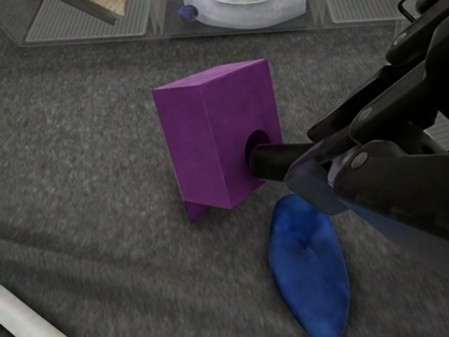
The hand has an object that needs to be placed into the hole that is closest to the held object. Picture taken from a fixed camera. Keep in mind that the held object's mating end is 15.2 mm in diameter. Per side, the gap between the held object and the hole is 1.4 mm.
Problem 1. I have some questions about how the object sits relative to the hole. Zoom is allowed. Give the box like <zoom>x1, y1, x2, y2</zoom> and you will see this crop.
<zoom>190, 100, 300, 210</zoom>
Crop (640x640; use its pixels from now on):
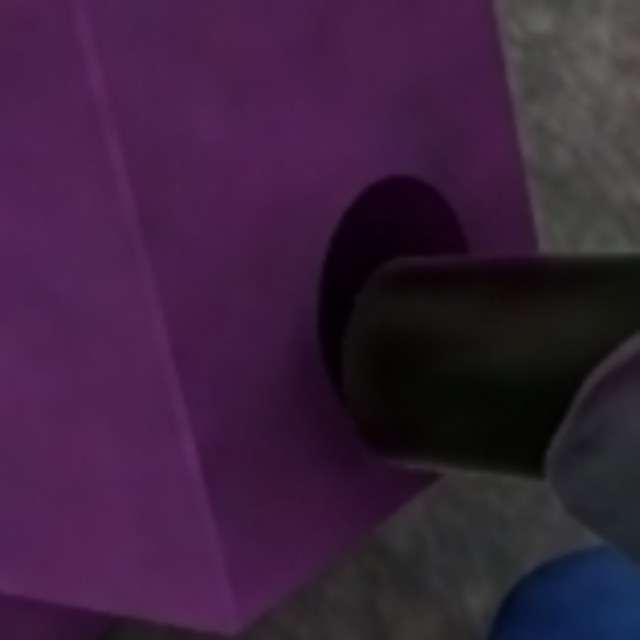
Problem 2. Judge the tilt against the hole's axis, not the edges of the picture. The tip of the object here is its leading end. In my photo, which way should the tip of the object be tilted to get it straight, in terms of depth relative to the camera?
Away from the camera
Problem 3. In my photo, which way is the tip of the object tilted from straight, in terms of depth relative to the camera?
Toward the camera
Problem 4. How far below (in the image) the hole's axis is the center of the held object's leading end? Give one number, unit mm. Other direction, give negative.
3.9
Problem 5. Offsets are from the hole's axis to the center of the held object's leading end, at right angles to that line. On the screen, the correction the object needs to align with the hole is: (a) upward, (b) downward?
(a) upward
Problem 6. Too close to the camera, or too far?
Too close.
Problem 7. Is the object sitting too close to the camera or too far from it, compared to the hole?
Too close
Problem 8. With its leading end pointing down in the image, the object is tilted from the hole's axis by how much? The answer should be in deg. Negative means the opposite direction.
1
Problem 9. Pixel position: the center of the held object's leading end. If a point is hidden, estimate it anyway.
(398,361)
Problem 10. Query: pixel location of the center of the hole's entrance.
(399,304)
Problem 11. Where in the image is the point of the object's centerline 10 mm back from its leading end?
(526,367)
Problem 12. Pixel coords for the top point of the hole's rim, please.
(408,174)
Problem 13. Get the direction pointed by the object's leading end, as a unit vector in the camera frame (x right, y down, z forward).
[-0.78, -0.05, 0.62]
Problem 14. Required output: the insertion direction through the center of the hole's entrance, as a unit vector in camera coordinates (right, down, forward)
[-0.74, -0.07, 0.67]
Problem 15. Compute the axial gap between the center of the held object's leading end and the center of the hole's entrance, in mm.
2.3 mm
